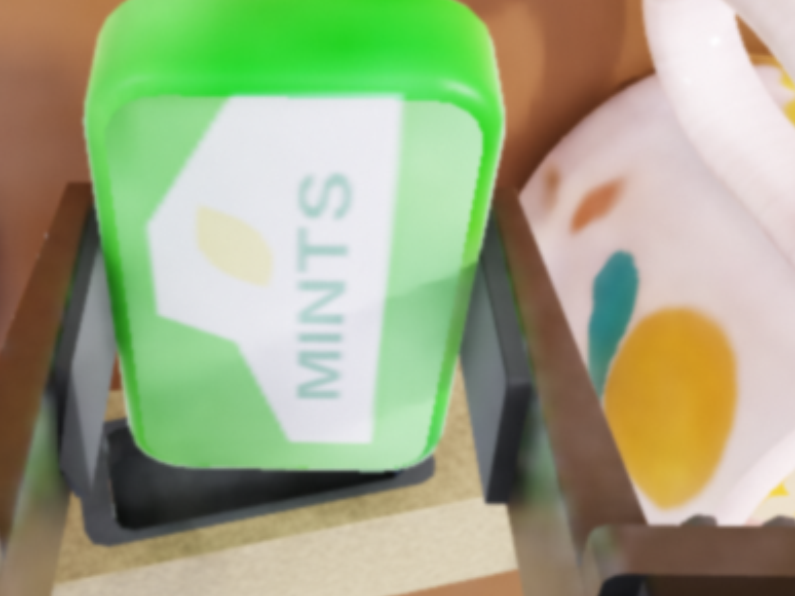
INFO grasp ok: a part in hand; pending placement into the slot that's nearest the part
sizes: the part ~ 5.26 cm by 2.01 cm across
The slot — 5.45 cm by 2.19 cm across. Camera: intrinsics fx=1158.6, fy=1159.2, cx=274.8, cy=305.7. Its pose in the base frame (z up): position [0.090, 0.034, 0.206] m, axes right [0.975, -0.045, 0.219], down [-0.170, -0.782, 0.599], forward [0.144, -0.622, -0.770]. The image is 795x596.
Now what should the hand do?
Tilt the part's back end 2.2° to the near side, pivoting on its leading end. Turn it 14.0° counterclockwise, as seen from its back end. Move the part 6 mm left and 3 mm to the far side. Then slide it straight in.

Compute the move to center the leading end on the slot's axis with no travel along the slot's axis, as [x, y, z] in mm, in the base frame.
[-5.1, 0.9, -3.7]

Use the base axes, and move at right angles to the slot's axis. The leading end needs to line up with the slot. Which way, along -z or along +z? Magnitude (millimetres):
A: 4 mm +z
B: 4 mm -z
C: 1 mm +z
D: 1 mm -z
B

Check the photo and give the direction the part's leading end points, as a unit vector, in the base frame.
[-0.01, -0.98, -0.19]
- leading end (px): (285, 428)
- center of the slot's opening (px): (253, 453)
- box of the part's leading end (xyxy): [161, 383, 407, 476]
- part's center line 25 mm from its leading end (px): (287, 339)
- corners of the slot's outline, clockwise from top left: (100, 432), (376, 380), (409, 475), (116, 533)
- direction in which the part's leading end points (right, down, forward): [-0.01, 0.66, 0.75]
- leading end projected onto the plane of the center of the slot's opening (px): (284, 465)
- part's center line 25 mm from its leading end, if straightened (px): (287, 344)
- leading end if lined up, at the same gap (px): (252, 416)
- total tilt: 2.2°
